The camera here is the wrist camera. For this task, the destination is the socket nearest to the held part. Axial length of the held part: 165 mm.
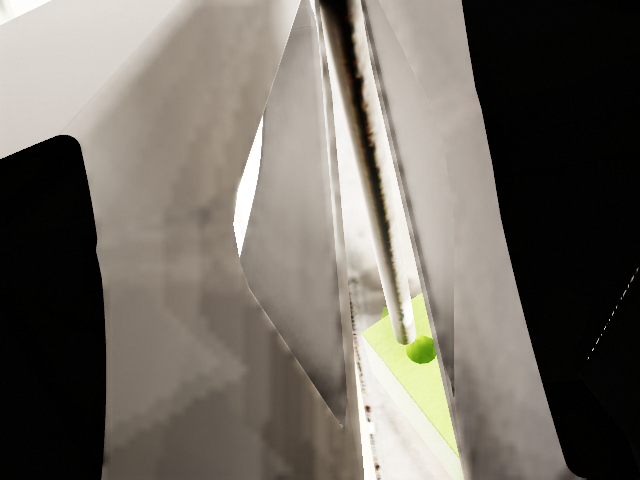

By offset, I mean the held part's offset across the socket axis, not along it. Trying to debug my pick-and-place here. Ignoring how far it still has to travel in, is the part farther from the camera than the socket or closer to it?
Farther
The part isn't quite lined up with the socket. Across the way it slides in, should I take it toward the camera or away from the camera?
toward
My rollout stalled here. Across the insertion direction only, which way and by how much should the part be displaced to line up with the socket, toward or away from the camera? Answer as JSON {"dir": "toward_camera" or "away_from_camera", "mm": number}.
{"dir": "toward_camera", "mm": 1.5}
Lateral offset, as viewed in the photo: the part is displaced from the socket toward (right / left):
Left
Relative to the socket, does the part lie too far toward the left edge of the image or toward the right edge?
It lies too far toward the left edge.
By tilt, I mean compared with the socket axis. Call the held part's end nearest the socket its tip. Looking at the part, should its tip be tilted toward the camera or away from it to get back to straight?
toward
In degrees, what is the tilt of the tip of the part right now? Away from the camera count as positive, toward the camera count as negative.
+6°
